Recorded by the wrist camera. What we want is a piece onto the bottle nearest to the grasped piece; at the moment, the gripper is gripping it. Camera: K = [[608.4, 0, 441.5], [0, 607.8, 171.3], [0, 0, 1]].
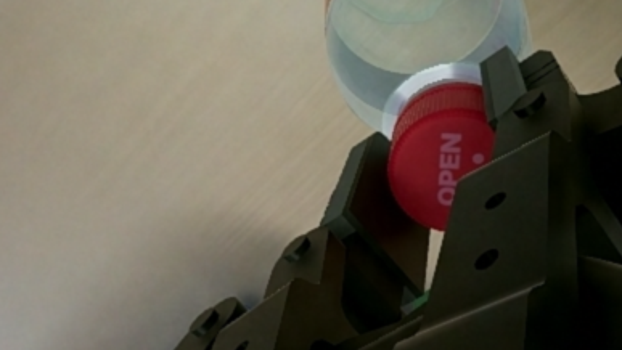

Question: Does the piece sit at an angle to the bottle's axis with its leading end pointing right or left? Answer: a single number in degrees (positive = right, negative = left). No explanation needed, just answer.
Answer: 6
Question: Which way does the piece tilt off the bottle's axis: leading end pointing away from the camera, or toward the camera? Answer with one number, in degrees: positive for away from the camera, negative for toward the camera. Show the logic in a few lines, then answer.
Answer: Leading end at (458, 144)
10 mm back along its center line: (458, 165)
If it were straight, that would be at (466, 173)
The difference has a component of 9.0 px toward the camera
At about 3.69 px/mm, that's 9.0 / 3.69 = 2.4 mm
Its tail end leans asin(2.4 / 10) = 14° that way, so its leading end points away from the camera
Answer: 14
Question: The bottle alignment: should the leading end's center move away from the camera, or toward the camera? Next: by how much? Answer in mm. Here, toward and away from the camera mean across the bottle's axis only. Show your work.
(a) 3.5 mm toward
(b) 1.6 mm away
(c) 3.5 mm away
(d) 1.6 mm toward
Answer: Leading end at (458, 144), bottle at (450, 124)
Gap along the axis ≈ 10.1 mm
Pushed straight on, it lands at (451, 118)
Its miss has a component of 5.5 px toward the camera
Scale that way ≈ 3.49 px/mm
Offset = 5.5 / 3.49 = 1.6 mm
Answer: b
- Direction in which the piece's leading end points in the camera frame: [0.02, -0.46, 0.89]
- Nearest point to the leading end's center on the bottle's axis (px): (457, 150)
